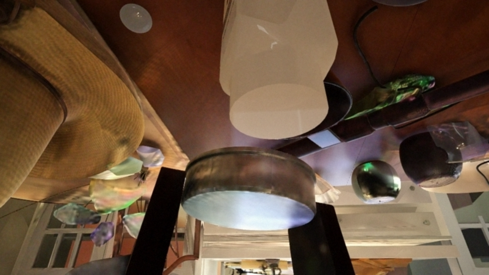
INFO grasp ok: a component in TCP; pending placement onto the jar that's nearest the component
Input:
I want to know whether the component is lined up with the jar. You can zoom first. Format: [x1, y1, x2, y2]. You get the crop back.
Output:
[160, 10, 420, 270]
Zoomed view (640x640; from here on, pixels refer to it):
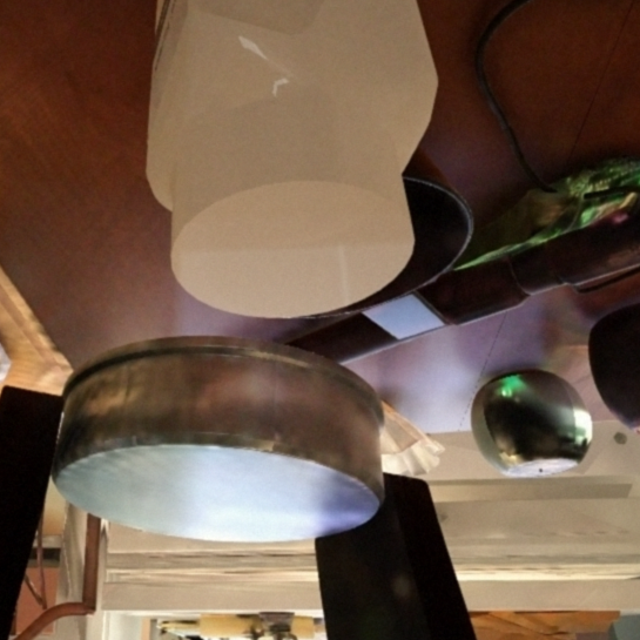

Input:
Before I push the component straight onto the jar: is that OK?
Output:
No. Swing the component's tail end 4° right and 5° to the far side, pivoting on its leading end. Shift the component 11.2 mm right. Then push it straight on.
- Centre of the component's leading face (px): [220, 416]
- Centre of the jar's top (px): [289, 261]
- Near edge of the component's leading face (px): [206, 333]
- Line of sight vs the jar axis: 57°
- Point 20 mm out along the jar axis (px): [298, 378]
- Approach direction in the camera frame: [0.00, -0.88, 0.48]
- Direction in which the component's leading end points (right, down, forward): [0.08, -0.84, 0.54]

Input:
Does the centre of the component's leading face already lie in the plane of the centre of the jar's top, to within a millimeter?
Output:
No
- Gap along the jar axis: 25.4 mm
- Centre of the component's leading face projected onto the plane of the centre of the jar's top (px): [218, 263]
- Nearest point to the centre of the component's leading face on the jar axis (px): [301, 415]
